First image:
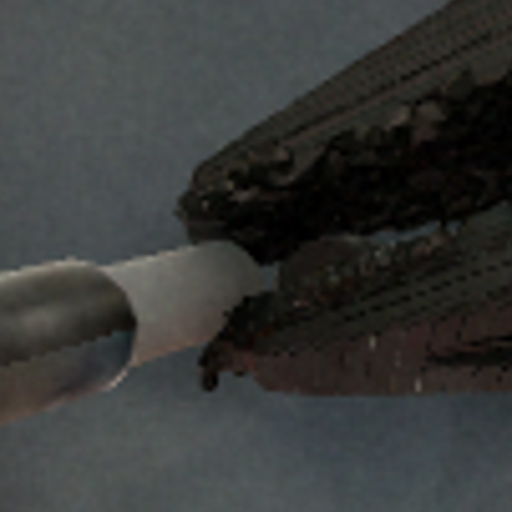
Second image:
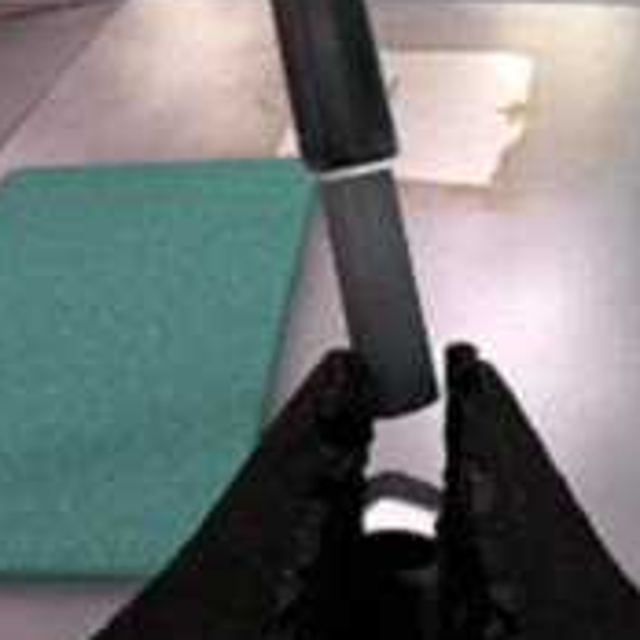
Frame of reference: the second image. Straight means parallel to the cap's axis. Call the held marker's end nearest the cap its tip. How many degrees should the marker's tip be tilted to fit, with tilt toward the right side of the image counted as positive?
-14.9°
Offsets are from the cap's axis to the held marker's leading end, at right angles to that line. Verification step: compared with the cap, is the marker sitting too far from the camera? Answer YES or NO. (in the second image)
YES
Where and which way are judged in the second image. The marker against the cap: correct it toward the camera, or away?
toward the camera
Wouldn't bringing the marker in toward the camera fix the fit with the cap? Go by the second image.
Yes
